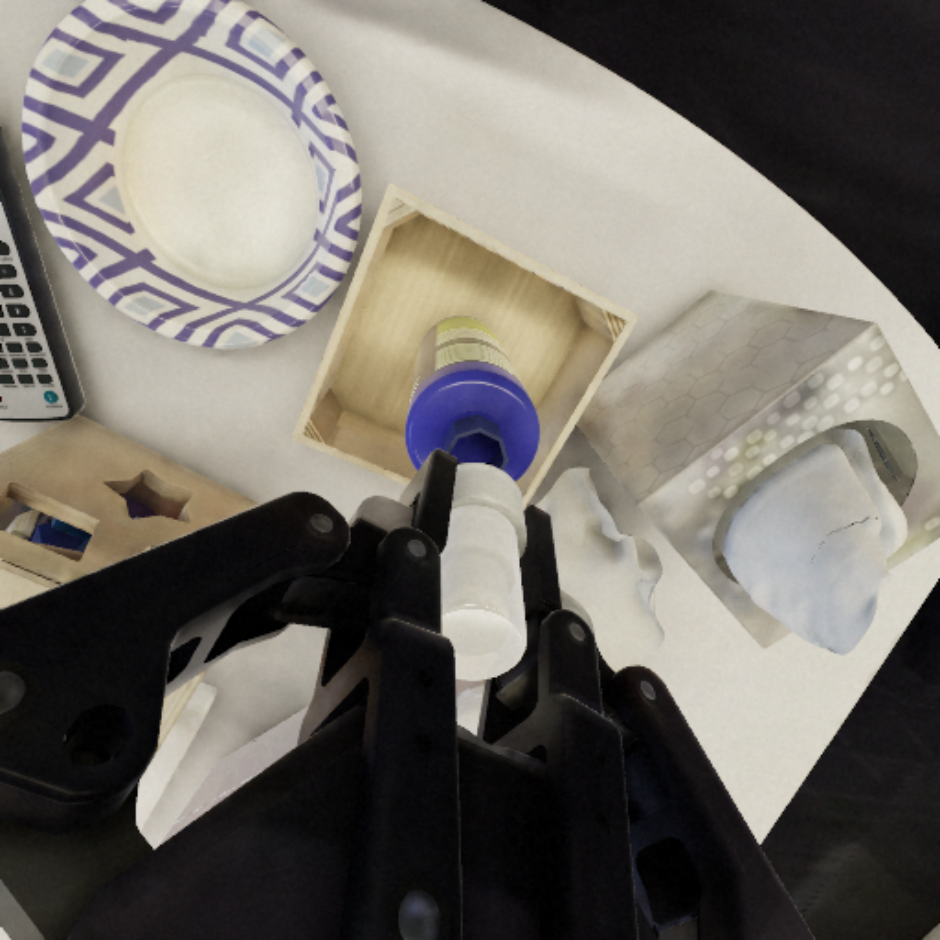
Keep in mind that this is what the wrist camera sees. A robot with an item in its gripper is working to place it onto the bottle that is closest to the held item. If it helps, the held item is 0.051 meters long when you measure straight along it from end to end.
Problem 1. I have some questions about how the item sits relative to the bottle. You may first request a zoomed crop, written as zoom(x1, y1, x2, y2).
zoom(250, 330, 620, 700)
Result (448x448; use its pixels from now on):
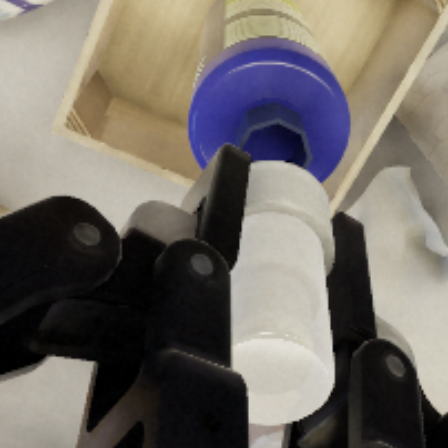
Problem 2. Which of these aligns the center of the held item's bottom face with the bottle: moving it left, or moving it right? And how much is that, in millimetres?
right, 3.1 mm
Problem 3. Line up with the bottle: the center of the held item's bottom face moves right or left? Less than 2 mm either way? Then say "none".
right
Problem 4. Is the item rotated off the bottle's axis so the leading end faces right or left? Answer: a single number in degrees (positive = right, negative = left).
+4
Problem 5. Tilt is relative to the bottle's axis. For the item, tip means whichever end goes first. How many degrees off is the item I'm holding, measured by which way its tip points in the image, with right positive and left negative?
4°
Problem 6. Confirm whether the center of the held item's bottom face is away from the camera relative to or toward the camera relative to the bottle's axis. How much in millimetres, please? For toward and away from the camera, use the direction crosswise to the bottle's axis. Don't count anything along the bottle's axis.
toward, 0.5 mm
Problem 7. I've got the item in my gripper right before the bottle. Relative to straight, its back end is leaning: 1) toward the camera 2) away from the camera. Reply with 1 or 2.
2
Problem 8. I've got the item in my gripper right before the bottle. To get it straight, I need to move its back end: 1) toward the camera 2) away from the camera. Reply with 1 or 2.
1
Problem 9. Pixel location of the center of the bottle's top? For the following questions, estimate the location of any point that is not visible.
(274, 155)
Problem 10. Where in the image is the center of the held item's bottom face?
(270, 212)
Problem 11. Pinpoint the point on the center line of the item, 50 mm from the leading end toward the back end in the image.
(268, 377)
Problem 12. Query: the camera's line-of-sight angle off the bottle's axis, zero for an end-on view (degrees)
23°
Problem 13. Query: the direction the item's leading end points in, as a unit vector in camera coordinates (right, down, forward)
[0.01, -0.48, 0.88]
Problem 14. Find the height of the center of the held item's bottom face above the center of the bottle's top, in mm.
33.9 mm
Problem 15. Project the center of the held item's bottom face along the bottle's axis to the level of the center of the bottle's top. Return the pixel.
(263, 155)
